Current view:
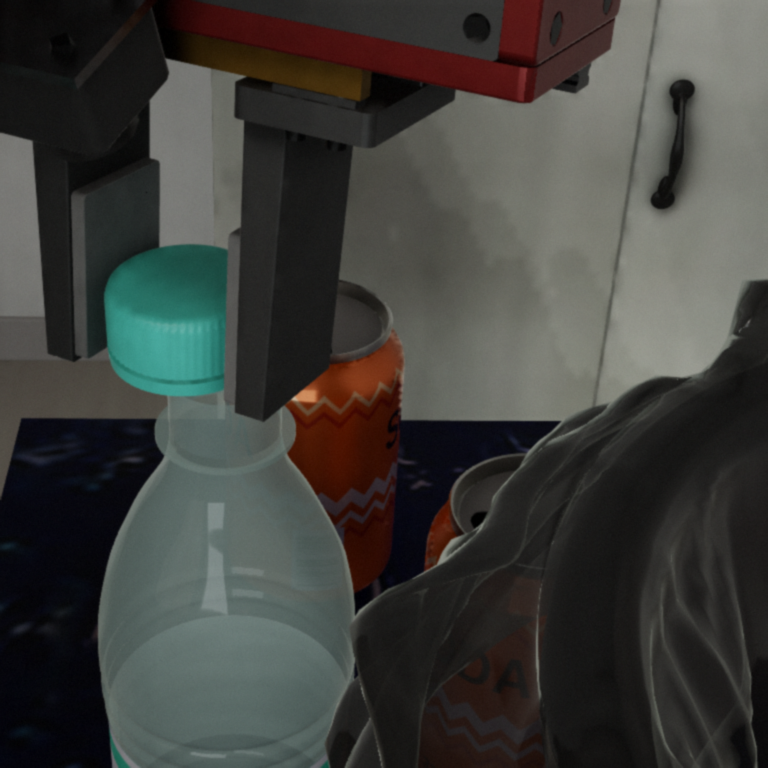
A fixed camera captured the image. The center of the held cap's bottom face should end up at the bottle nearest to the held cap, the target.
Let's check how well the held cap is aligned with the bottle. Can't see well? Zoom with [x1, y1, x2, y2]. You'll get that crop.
[0, 150, 400, 550]
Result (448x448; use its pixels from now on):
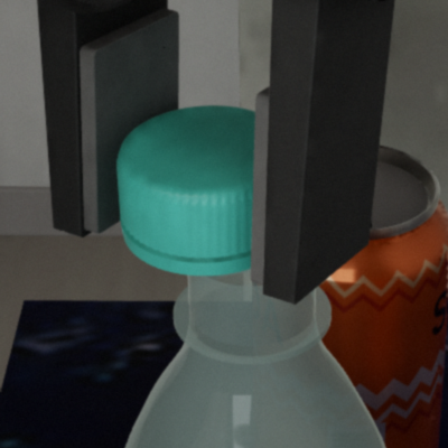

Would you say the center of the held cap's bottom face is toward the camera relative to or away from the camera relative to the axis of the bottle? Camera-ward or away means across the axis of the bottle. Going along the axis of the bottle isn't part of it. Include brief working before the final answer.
Leading end at (212, 223), bottle at (252, 308)
Gap along the axis ≈ 28.2 mm
Pushed straight on, it lands at (216, 343)
Its miss has a component of 34.2 px toward the camera
Scale that way ≈ 2.97 px/mm
Offset = 34.2 / 2.97 = 11.5 mm
=> toward

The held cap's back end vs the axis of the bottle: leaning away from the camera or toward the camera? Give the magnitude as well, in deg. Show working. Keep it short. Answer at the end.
If it were straight, the held cap would be seen about 57° from end-on
It's seen about 56° from end-on
Its back end leans 57 - 56 = 1° toward the camera, so its leading end points away from the camera
=> toward, 1 degree

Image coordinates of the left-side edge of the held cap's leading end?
(122, 227)

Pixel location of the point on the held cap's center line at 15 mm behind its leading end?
(207, 155)

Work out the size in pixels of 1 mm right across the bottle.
4.9

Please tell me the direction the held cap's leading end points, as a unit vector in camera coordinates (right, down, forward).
[-0.01, 0.81, 0.59]

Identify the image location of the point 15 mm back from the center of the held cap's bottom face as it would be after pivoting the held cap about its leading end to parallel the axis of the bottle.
(210, 153)

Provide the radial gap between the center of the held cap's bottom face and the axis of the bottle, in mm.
13.7 mm

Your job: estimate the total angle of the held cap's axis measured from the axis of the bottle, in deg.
3 degrees
